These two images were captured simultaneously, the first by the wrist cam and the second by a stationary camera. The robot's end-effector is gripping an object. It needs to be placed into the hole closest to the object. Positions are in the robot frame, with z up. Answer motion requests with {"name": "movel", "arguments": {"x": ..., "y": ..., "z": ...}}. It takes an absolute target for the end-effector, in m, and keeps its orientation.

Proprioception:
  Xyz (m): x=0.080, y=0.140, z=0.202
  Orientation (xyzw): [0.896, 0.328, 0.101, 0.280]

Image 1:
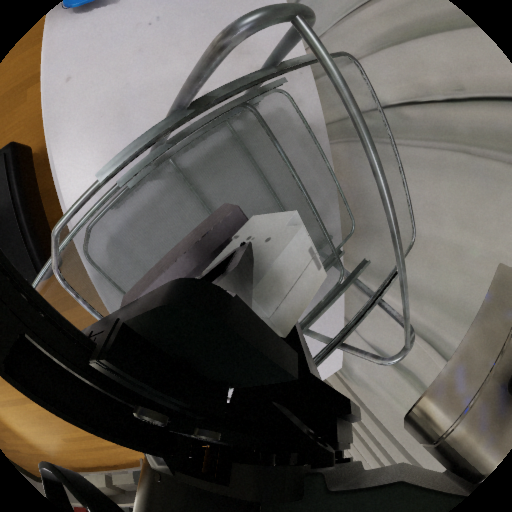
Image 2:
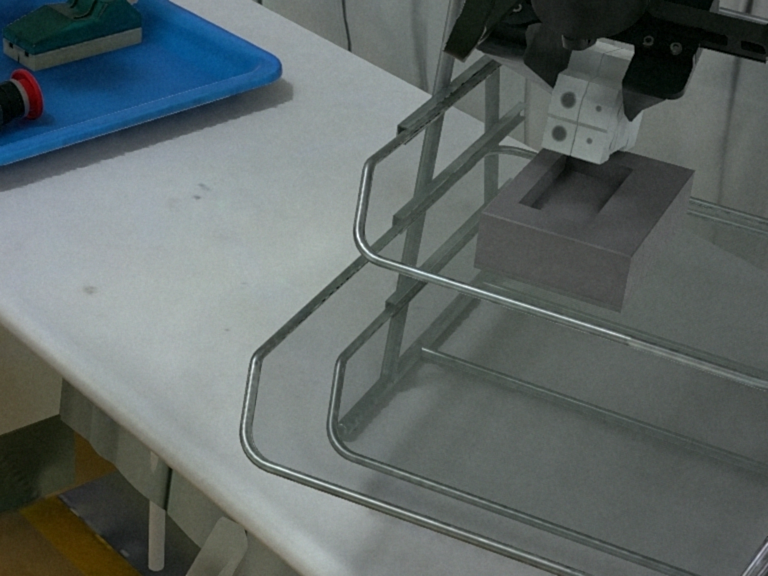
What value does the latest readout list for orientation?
[0.896, 0.328, 0.101, 0.280]
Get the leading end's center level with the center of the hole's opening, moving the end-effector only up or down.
{"name": "movel", "arguments": {"x": 0.080, "y": 0.140, "z": 0.191}}
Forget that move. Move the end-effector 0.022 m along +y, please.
{"name": "movel", "arguments": {"x": 0.080, "y": 0.162, "z": 0.202}}
